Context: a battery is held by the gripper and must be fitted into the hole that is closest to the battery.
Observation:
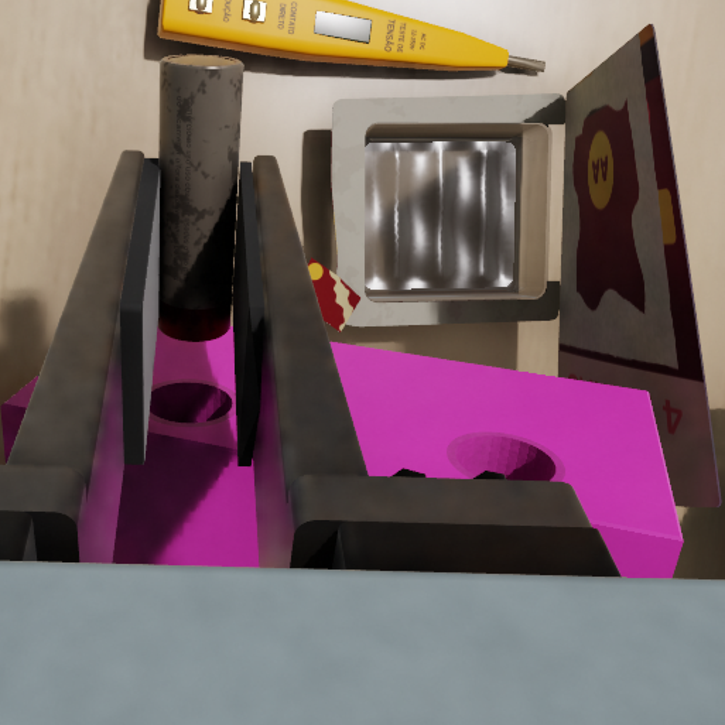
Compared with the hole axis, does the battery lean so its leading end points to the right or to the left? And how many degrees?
0.6 degrees left
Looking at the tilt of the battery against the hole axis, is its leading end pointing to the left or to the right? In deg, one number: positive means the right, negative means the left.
-0.6
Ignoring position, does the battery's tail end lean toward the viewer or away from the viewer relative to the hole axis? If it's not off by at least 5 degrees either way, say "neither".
neither
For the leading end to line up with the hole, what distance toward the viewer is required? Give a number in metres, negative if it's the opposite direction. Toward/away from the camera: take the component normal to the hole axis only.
+0.0020
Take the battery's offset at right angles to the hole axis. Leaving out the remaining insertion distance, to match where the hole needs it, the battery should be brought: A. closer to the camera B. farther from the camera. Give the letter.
A
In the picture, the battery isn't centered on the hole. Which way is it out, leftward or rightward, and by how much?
Rightward, 0.7 mm
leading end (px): (193, 333)
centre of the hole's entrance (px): (188, 401)
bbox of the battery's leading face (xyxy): [158, 318, 228, 348]
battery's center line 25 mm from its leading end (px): (197, 206)
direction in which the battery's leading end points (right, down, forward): [-0.04, 0.89, 0.46]
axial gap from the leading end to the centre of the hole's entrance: 0.0140 m
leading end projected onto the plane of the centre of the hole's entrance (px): (192, 397)
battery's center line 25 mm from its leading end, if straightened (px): (195, 205)
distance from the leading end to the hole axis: 0.0021 m
